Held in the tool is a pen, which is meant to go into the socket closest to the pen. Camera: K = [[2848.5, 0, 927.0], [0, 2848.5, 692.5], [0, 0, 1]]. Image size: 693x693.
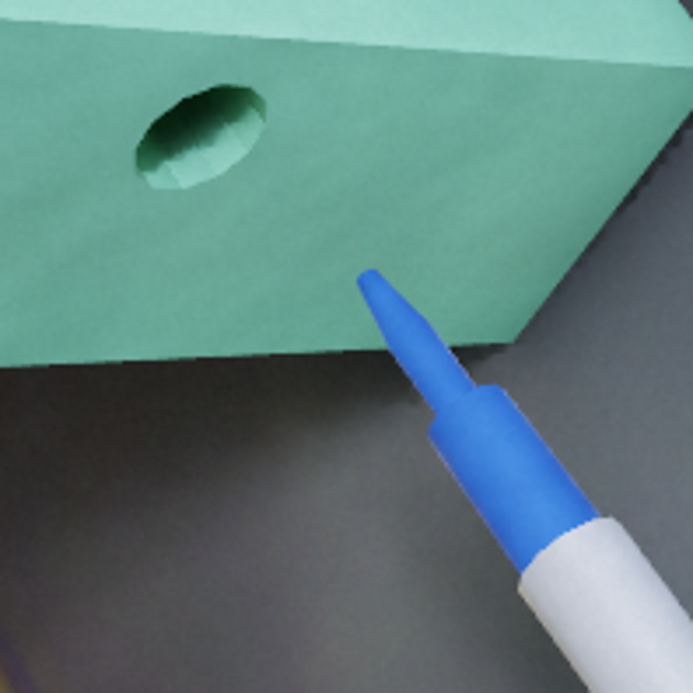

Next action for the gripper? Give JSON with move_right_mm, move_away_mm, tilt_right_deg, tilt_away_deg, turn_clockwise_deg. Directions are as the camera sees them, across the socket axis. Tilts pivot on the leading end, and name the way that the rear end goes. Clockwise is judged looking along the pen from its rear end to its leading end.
{"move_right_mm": -2.8, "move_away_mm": -1.8, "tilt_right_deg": -1, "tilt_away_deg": -1, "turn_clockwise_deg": 0}
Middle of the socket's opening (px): [201, 137]
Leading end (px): [366, 276]
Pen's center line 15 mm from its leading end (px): [535, 509]
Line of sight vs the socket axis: 57°
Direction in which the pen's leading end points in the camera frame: [-0.58, -0.77, 0.25]
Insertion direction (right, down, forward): [-0.56, -0.78, 0.27]
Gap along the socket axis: 10 mm
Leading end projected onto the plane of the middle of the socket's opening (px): [261, 123]
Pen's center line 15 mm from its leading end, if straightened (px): [527, 511]
